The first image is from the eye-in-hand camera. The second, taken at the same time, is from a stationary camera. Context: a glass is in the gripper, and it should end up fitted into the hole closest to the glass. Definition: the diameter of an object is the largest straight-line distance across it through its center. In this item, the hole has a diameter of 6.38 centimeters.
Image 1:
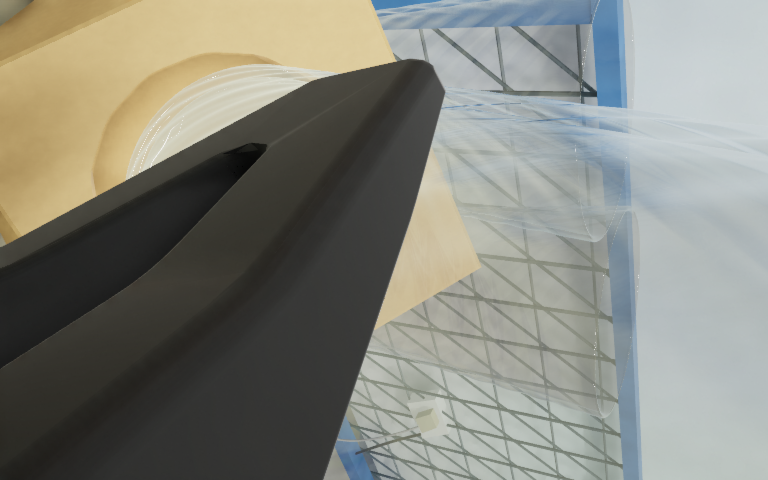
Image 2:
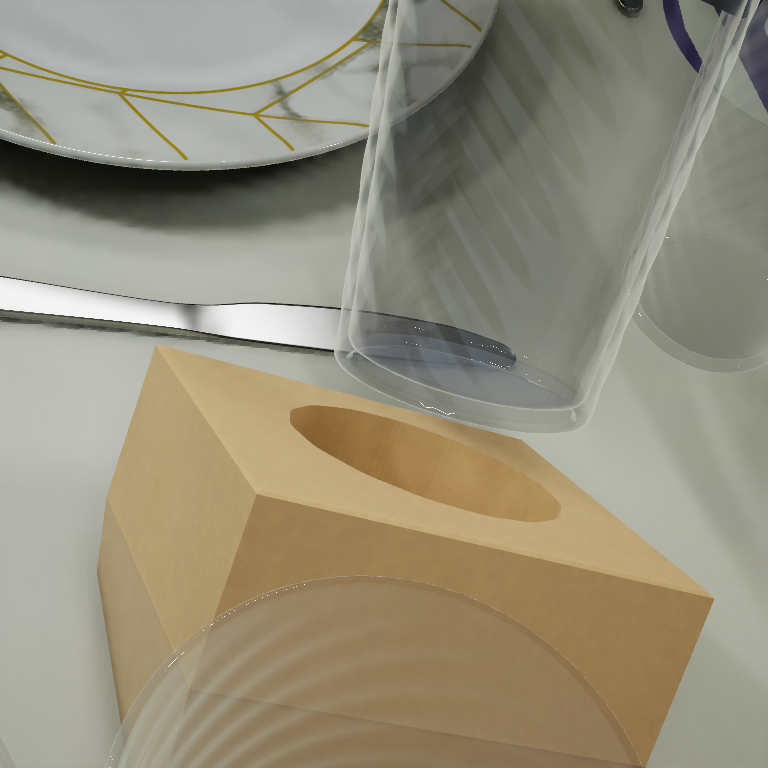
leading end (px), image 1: (259, 195)
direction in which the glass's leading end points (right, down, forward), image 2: [-0.24, 0.94, 0.25]
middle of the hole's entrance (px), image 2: (425, 460)
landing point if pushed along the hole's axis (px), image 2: (432, 466)
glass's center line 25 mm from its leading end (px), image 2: (491, 277)
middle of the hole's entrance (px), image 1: (232, 187)
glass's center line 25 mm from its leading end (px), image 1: (293, 231)
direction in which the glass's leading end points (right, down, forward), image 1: [-0.40, -0.33, 0.86]
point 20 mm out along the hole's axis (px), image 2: (456, 376)
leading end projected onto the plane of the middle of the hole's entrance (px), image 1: (245, 179)
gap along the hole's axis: 18.7 mm
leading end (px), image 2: (461, 387)
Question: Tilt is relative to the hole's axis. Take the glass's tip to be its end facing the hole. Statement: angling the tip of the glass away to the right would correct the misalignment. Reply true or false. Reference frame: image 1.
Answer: true
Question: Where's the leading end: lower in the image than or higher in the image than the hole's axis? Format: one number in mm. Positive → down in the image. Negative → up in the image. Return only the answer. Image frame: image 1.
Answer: -1.6
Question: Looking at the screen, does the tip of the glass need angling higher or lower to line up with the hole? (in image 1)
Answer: Lower
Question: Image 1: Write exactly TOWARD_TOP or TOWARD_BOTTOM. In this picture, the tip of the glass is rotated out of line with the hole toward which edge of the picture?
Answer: TOWARD_TOP
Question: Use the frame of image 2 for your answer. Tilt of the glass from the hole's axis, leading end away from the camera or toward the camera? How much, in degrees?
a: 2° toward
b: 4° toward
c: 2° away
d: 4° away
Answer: d
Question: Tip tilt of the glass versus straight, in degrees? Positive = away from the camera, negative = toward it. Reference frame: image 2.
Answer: +4°
